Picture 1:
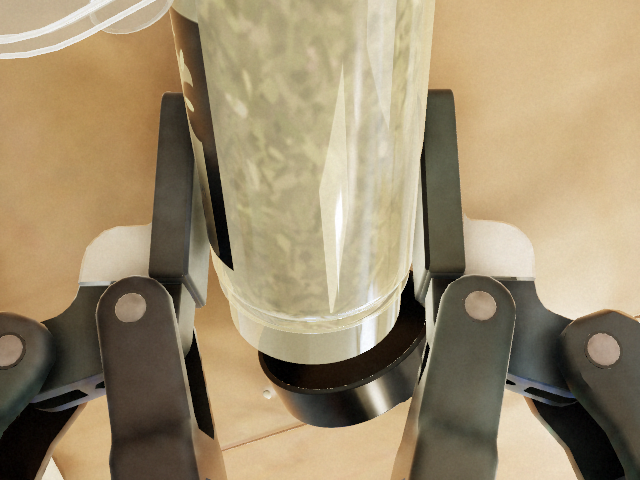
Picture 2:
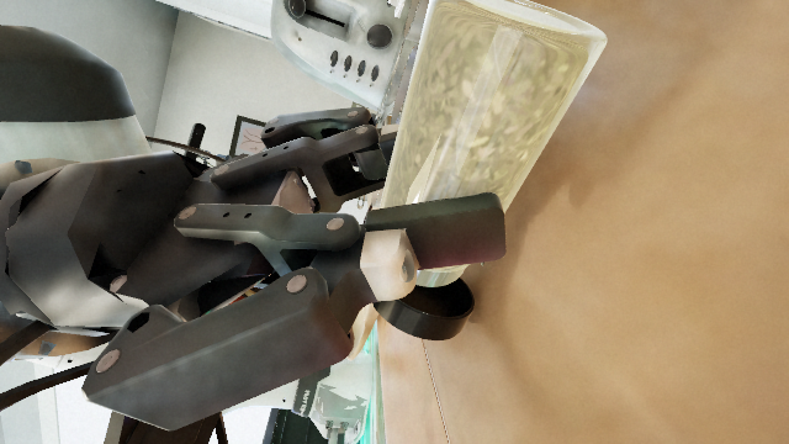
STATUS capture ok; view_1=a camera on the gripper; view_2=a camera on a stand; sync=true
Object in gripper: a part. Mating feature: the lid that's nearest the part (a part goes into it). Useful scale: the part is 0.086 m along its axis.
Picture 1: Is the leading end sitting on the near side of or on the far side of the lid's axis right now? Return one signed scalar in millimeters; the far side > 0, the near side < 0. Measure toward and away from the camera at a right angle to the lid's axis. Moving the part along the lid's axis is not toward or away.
-5.7
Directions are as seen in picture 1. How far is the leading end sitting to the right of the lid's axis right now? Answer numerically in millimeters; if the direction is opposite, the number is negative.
-3.5
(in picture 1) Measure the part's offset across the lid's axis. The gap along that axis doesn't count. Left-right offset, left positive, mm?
3.5 mm
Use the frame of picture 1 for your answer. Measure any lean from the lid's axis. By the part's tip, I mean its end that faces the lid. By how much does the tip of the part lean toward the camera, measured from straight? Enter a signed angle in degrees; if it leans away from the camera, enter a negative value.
-11°
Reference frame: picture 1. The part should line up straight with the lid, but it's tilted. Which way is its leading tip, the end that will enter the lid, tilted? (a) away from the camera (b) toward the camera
a
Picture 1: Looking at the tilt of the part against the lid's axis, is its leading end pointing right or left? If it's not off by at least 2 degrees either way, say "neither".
Left
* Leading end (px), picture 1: (315, 298)
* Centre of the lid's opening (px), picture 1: (342, 321)
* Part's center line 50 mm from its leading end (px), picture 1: (306, 95)
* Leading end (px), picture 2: (421, 248)
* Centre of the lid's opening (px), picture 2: (425, 281)
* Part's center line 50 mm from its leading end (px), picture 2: (465, 141)
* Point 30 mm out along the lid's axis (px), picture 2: (452, 219)
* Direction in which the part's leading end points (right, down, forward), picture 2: [-0.21, 0.71, 0.67]
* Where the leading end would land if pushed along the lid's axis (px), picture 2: (410, 275)
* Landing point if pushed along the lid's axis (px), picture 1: (335, 341)
